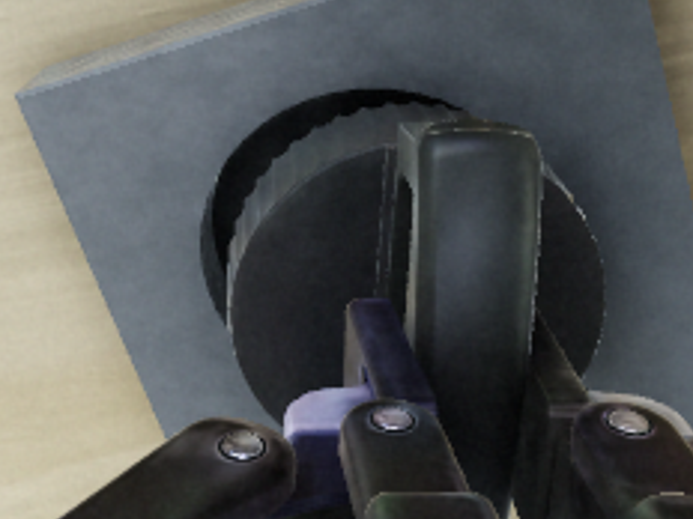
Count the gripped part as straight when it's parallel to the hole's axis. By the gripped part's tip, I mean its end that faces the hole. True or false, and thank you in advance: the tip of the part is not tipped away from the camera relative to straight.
False
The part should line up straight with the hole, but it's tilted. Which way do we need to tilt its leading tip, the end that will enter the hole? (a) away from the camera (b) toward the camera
b
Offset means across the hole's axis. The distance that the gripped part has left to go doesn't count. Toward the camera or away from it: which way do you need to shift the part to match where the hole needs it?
Away
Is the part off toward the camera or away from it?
toward
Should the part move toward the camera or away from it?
away
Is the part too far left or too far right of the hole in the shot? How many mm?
Right, 5.5 mm
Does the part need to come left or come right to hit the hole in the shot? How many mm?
Left, 5.5 mm
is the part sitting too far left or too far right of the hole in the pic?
too far right
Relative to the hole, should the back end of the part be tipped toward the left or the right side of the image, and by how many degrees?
Toward the left side, 9 degrees
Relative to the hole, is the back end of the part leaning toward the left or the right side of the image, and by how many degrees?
Toward the right side, 9 degrees
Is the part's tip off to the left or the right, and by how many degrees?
The left, 9°
